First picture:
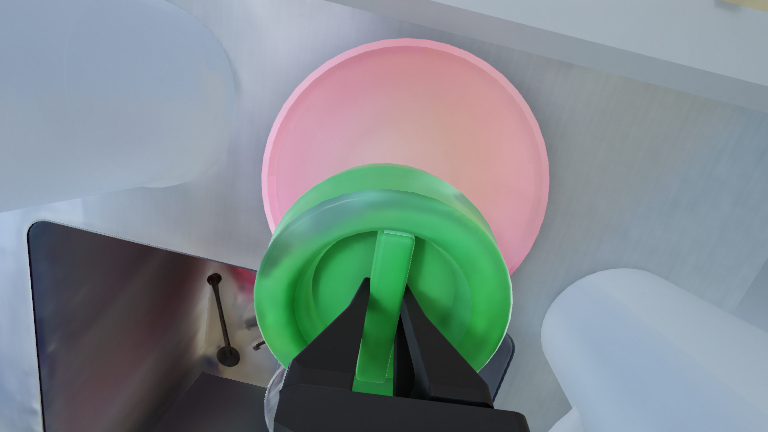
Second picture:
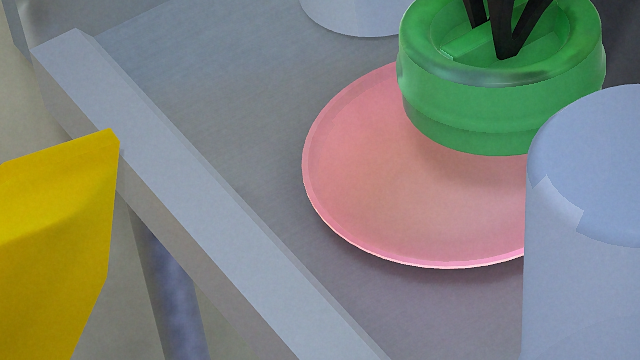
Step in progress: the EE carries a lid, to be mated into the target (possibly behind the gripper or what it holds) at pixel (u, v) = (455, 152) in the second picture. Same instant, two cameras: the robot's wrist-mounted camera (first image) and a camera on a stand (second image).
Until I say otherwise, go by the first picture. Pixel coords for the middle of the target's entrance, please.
x=401, y=197
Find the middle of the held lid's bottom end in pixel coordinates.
x=383, y=260
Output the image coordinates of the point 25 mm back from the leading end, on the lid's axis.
x=383, y=282
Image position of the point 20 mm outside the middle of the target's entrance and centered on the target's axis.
x=401, y=204
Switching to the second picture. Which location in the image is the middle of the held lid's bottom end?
x=501, y=94
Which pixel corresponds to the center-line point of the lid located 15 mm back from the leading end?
x=500, y=75
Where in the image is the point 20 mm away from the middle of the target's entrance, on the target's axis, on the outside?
x=453, y=129
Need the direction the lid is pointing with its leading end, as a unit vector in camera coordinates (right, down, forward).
[0.08, 0.77, 0.63]
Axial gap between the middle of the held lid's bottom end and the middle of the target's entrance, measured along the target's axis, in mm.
30.1 mm
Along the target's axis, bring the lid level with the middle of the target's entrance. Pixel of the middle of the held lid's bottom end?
x=502, y=129
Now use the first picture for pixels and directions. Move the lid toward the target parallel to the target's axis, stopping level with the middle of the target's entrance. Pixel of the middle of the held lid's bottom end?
x=386, y=243
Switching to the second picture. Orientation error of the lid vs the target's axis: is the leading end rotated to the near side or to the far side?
Near side
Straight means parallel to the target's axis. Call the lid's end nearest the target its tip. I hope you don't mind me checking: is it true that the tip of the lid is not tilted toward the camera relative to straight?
No
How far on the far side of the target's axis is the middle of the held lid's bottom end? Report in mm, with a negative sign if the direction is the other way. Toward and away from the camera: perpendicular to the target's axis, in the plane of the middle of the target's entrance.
18.2
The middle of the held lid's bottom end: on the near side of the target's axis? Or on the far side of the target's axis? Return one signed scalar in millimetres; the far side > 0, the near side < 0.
18.2
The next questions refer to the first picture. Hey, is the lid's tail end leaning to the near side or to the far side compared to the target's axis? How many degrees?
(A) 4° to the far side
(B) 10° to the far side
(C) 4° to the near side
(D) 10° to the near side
A
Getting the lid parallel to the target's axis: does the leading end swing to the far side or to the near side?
Far side
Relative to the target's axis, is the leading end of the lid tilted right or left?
Left
